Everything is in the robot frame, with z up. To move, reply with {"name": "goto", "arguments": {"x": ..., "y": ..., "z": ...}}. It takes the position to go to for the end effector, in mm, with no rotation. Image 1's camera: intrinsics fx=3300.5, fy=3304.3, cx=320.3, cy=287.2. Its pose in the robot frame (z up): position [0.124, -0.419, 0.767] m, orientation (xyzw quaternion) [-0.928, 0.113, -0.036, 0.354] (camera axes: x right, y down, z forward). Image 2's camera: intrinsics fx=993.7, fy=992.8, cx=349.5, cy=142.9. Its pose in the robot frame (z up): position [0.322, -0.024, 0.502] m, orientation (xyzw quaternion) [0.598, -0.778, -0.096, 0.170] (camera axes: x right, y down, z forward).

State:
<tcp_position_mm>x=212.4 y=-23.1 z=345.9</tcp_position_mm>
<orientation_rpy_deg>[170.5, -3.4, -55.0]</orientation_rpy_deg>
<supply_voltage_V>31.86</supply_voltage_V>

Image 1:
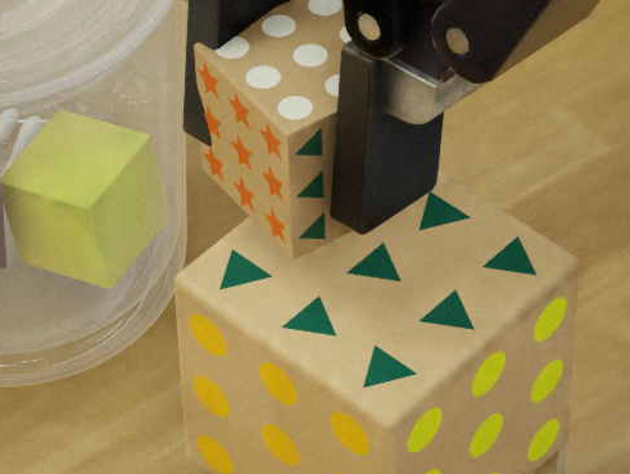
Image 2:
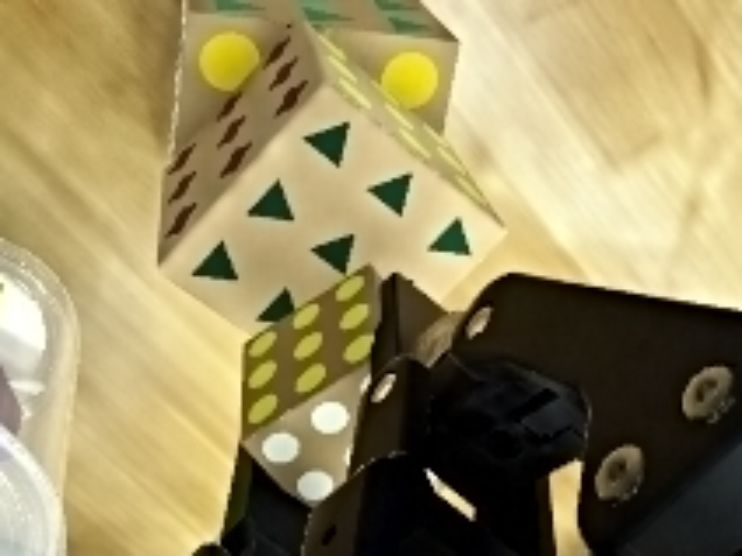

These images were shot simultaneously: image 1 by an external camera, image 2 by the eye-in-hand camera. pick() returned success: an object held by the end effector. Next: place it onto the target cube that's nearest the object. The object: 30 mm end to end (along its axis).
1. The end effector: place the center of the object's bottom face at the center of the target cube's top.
{"name": "goto", "arguments": {"x": 223.1, "y": -26.3, "z": 324.2}}
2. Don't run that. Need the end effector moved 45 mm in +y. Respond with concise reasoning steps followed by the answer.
Now at x=212.4 y=-23.1 z=345.9
Move by x=0.0 y=45.0 z=0.0
x: 212.4 + 0.0 = 212.4
y: -23.1 + 45.0 = 21.9
z: 345.9 + 0.0 = 345.9
=> {"name": "goto", "arguments": {"x": 212.4, "y": 21.9, "z": 345.9}}
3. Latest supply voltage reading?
31.86 V
